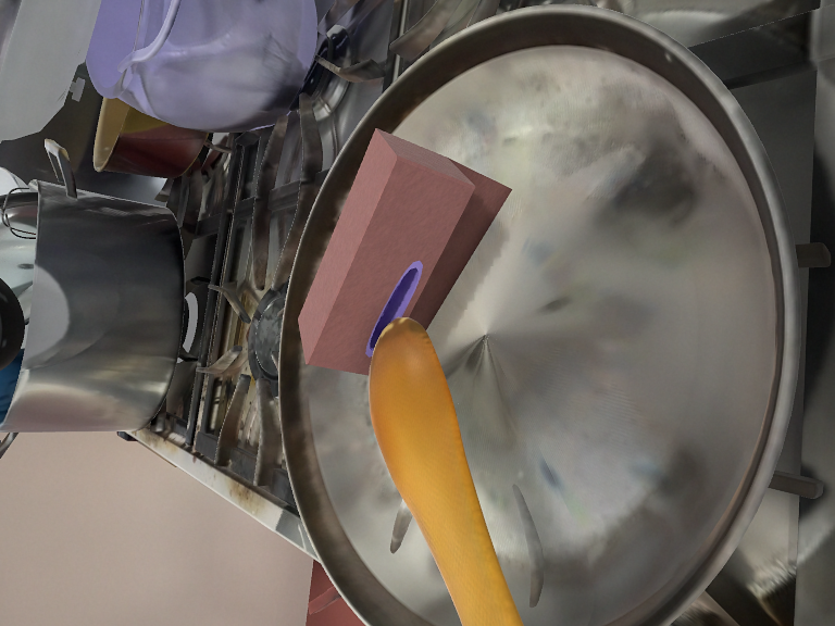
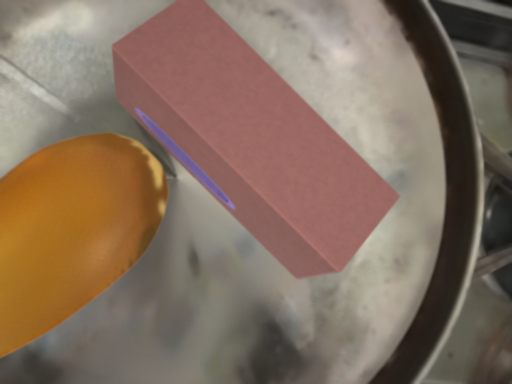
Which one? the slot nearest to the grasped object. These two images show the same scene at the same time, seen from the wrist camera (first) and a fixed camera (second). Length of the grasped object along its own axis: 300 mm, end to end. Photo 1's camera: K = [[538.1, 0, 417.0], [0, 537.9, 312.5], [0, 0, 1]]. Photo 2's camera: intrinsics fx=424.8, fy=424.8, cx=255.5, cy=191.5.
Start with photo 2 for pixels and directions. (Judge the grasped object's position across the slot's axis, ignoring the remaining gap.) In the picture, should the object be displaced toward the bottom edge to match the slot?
Yes
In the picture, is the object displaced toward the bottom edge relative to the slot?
No
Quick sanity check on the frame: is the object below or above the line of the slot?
Above
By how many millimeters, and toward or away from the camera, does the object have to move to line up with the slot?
2.0 mm away from the camera.
